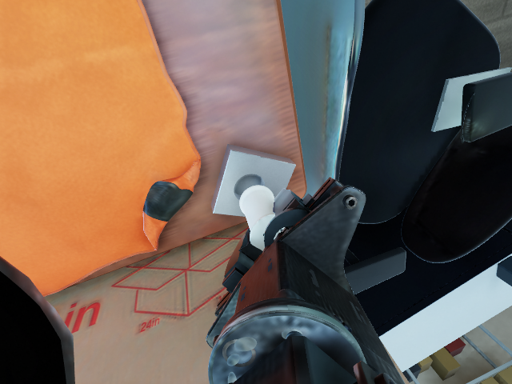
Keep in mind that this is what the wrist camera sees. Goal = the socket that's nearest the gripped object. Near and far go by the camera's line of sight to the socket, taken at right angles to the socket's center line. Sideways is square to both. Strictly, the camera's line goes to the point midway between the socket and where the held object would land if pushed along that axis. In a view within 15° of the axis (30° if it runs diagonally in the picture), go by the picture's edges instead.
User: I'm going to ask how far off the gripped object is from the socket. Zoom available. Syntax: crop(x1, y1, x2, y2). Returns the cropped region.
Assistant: crop(190, 130, 290, 230)
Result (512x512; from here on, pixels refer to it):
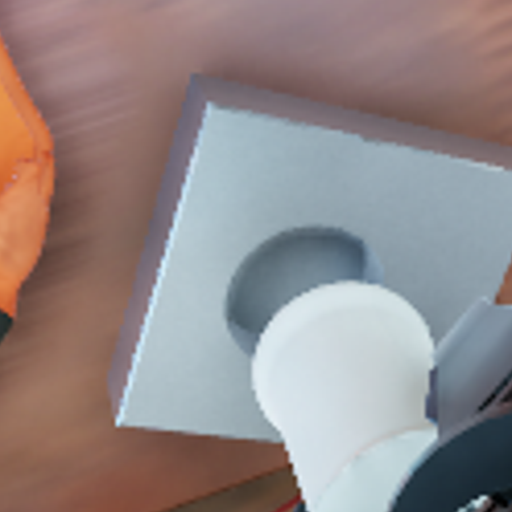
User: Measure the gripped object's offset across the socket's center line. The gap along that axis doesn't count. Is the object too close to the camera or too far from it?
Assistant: Too close
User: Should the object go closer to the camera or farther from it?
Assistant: Farther
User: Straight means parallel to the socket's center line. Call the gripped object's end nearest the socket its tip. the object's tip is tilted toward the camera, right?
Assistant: no
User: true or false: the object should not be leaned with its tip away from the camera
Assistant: true
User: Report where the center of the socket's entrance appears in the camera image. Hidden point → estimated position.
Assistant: (306, 300)
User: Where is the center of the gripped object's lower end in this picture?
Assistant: (342, 363)
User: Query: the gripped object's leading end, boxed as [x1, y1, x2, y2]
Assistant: [252, 280, 429, 441]
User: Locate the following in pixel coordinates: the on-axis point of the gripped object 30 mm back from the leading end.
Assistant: (389, 458)
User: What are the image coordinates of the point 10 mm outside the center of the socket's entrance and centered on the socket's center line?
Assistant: (321, 327)
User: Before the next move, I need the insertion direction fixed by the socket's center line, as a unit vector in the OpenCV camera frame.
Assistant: [-0.27, -0.48, 0.83]
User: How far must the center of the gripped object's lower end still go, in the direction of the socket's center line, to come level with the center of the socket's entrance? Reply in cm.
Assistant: 2.73 cm
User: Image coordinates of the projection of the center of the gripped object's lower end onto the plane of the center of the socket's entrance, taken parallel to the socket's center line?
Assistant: (299, 284)
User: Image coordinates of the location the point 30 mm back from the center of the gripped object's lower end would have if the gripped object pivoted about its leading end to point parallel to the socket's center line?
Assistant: (403, 475)
